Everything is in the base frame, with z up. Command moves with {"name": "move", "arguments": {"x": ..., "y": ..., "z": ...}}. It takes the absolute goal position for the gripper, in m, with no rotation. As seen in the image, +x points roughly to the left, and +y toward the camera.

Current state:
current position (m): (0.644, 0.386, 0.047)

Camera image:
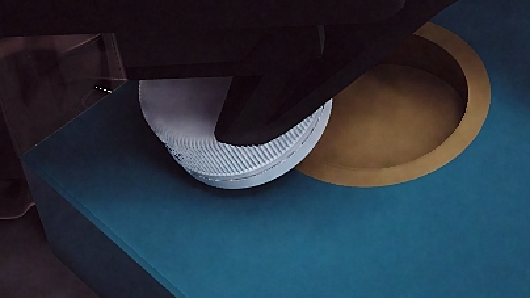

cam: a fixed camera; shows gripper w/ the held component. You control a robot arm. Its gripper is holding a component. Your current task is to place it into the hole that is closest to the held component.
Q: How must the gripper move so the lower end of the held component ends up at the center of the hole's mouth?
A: {"name": "move", "arguments": {"x": 0.623, "y": 0.378, "z": 0.039}}
